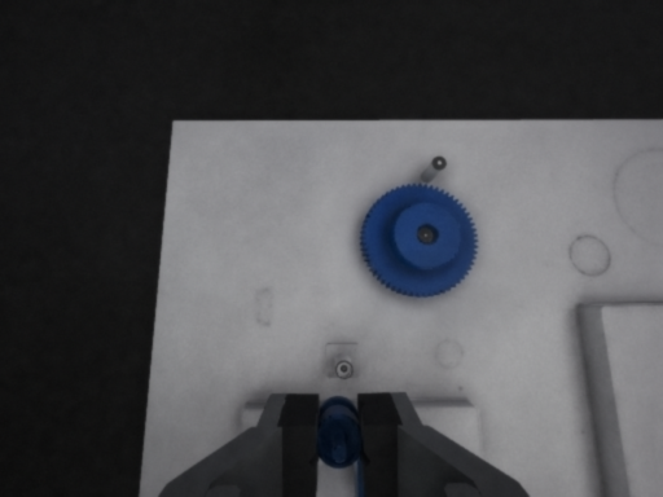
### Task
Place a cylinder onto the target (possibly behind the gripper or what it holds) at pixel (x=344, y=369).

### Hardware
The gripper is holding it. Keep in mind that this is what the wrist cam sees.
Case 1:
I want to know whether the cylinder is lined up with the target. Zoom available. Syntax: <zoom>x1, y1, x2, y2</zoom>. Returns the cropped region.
<zoom>240, 307, 430, 497</zoom>
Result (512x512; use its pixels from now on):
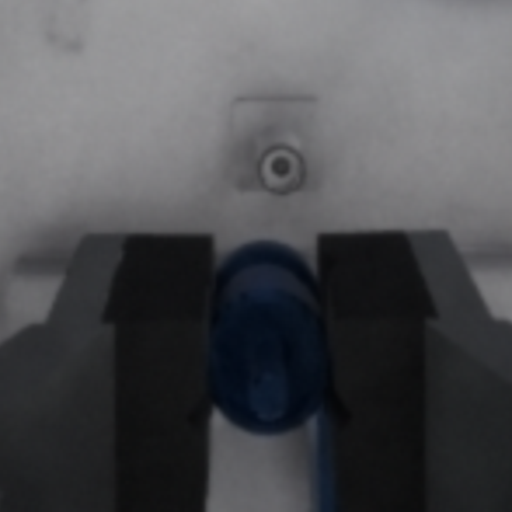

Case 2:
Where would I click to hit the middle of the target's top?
[281, 170]

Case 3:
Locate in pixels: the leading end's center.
[264, 303]

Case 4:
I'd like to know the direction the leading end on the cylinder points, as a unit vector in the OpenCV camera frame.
[0.01, 0.24, 0.97]

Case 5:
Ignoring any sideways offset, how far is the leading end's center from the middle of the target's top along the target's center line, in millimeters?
35.5 mm

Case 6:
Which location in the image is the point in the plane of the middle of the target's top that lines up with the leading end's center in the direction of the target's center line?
[257, 201]

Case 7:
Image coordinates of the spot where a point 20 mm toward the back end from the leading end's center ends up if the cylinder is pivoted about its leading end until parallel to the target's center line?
[271, 408]

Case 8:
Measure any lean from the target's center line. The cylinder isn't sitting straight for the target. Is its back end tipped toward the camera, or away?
Toward

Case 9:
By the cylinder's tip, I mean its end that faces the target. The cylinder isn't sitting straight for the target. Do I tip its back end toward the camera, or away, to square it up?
Away

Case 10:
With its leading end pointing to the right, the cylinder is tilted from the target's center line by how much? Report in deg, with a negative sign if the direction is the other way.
0.5

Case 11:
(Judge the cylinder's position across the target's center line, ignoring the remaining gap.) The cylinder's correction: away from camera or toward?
Toward the camera.

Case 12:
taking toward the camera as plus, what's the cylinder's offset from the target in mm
-4.5 mm

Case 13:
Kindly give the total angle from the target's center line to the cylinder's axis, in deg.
5.6 deg
